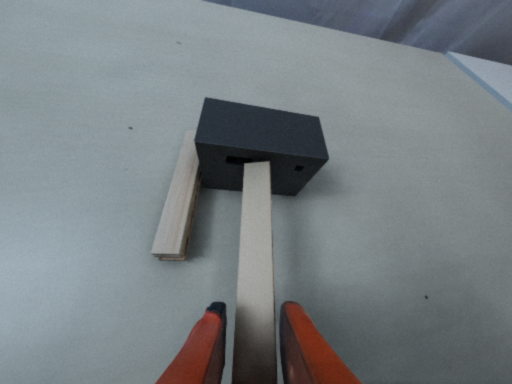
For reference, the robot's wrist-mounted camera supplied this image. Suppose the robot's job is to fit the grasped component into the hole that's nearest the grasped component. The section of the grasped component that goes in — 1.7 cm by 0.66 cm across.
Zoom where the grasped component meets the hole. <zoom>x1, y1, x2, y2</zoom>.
<zoom>200, 120, 340, 260</zoom>
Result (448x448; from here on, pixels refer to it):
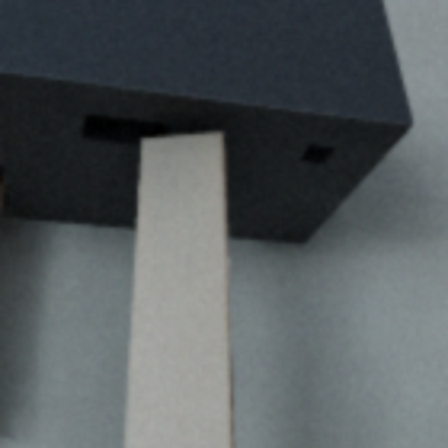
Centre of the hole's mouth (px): [127, 132]
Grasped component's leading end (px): [183, 143]
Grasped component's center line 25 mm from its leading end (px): [182, 250]
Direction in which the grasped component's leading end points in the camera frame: [0.02, -0.89, 0.46]
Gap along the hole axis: 2.6 mm
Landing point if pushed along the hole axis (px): [183, 133]
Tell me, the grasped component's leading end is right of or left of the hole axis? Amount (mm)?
12.0 mm right
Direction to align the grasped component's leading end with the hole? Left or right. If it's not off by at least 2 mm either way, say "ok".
Left
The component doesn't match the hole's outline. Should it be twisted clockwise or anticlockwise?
clockwise
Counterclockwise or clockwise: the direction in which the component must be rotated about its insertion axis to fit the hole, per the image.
clockwise
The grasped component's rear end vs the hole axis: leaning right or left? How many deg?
0 degrees
